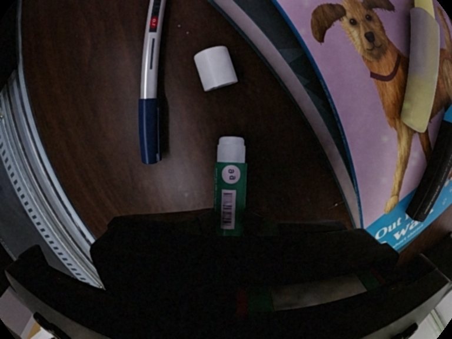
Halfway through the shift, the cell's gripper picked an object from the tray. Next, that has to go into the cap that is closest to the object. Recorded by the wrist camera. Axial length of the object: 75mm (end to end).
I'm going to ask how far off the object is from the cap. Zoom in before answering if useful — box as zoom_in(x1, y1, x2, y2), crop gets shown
zoom_in(140, 60, 340, 260)
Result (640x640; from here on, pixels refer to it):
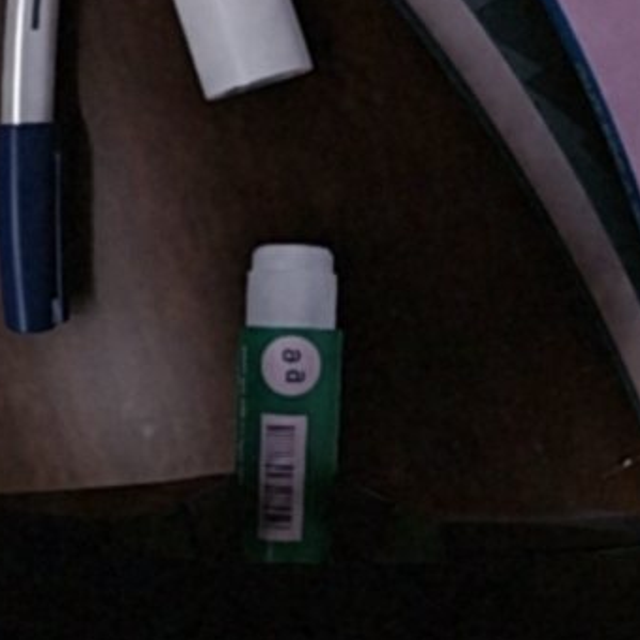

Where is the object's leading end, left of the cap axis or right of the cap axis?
Left

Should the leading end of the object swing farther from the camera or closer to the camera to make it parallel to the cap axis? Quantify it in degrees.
Closer, 21.8°

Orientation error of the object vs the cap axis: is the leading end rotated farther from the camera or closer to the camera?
Farther

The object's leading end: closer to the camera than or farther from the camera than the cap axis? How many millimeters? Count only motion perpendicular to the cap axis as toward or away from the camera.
Hard to tell from this view: somewhere between 16.0 mm closer and 9.0 mm farther. I'd look again from closer, or from another side.

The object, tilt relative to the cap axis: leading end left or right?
Right

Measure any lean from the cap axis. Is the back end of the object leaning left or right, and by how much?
Left, 18.3°
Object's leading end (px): [293, 250]
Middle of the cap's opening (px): [259, 84]
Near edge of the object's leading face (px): [296, 244]
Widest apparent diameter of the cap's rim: 95 px
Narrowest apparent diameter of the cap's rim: 5 px
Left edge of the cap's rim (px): [213, 98]
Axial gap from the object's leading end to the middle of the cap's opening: 31.0 mm
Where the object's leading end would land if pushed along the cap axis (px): [242, 89]
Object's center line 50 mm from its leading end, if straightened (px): [357, 466]
